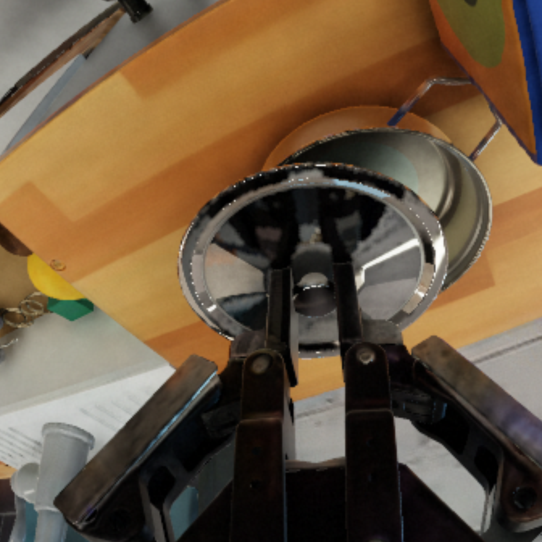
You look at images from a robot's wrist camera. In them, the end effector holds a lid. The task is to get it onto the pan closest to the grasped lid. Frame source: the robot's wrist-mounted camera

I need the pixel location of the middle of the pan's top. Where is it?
x=370, y=239
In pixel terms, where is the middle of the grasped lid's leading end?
x=314, y=274
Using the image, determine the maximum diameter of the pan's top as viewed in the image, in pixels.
255 px
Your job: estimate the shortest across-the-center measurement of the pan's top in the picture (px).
186 px
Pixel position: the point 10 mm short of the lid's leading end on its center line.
x=315, y=294
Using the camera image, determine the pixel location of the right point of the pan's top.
x=493, y=221
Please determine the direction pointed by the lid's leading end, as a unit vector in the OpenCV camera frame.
[-0.02, -0.68, 0.73]
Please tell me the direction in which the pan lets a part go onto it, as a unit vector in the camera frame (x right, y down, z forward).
[-0.04, -0.70, 0.71]
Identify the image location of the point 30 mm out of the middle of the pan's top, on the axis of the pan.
x=382, y=299
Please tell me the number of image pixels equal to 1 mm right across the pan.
2.6
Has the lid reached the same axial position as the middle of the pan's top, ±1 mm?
No
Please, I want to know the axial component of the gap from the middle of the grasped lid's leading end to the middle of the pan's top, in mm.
15 mm
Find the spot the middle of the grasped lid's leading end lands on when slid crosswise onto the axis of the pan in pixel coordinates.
x=376, y=267
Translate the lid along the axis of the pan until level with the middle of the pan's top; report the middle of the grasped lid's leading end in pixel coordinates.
x=311, y=246
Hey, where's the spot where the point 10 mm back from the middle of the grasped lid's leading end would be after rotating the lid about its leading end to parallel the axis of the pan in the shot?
x=315, y=295
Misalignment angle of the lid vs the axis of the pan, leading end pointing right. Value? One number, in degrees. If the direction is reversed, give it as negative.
0.6
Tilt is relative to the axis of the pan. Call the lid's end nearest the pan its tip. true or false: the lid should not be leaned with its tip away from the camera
true
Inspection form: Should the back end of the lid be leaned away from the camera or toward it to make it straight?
The back end should be leaned 1.8° away from the camera.
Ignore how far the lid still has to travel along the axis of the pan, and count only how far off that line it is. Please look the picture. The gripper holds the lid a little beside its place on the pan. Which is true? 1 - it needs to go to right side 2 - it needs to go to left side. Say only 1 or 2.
1
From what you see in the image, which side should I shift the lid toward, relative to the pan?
The right
